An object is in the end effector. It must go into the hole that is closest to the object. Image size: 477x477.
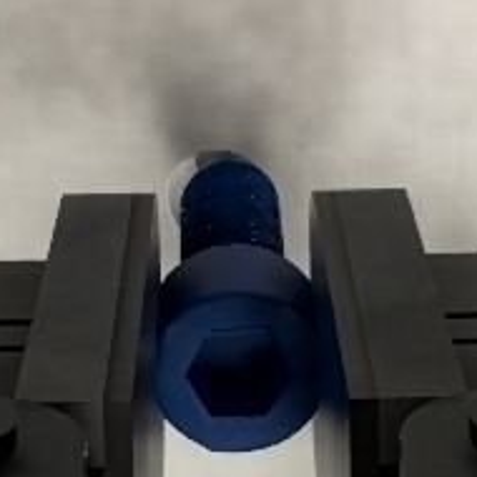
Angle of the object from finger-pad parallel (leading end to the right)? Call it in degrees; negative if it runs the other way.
-1
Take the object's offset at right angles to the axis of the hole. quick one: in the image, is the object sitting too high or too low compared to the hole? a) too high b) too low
a
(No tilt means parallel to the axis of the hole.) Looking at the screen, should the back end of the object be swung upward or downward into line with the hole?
upward
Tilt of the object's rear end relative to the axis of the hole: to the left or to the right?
Right
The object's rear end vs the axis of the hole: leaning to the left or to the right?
Right
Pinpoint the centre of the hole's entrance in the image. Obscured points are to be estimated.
(219, 201)
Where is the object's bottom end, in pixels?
(229, 204)
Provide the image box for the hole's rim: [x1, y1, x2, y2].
[168, 152, 270, 249]
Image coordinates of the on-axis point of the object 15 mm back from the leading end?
(234, 288)
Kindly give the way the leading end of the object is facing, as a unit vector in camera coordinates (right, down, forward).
[0.00, -0.29, 0.96]
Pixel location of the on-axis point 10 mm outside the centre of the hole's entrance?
(190, 246)
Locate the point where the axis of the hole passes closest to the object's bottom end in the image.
(205, 222)
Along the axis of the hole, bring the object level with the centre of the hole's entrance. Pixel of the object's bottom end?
(242, 183)
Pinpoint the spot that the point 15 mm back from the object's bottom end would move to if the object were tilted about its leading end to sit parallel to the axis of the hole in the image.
(183, 277)
